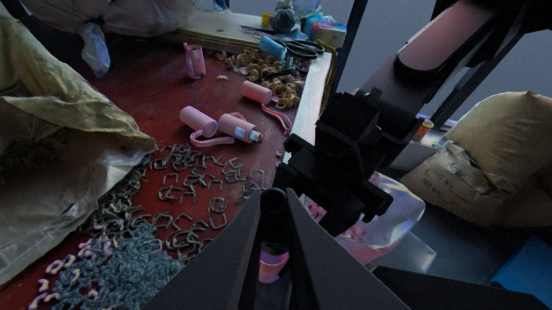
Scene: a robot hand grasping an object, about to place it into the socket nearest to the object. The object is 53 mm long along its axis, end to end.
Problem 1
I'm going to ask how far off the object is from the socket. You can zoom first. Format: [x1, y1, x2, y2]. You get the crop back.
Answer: [190, 160, 340, 310]
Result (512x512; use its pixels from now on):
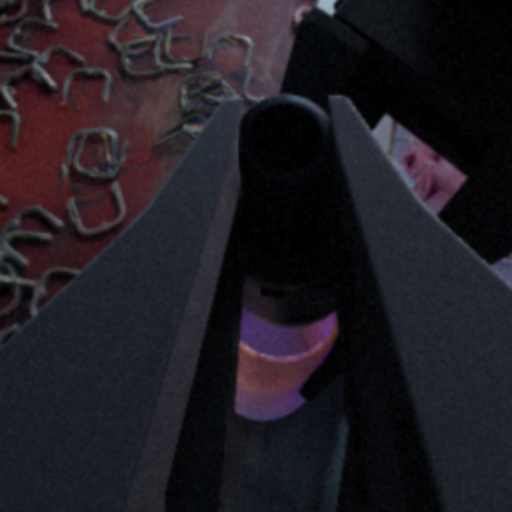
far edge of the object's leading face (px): (306, 189)
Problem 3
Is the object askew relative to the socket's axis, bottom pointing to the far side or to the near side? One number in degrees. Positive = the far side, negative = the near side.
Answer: 5.9
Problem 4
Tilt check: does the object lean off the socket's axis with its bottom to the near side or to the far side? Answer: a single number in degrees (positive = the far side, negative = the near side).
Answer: 5.9
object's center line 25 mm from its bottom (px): (288, 209)
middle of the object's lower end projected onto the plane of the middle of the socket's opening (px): (279, 301)
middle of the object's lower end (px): (290, 253)
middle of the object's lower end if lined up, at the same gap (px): (293, 242)
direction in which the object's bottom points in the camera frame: [0.01, 0.61, 0.79]
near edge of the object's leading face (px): (273, 326)
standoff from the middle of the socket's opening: 28.2 mm
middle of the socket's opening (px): (281, 291)
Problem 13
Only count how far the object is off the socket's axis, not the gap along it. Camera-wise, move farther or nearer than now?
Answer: Farther
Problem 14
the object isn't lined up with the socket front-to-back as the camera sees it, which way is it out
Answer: forward, toward the camera
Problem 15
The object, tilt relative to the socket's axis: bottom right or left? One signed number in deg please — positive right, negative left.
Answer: 5.2
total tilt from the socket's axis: 7.9 deg
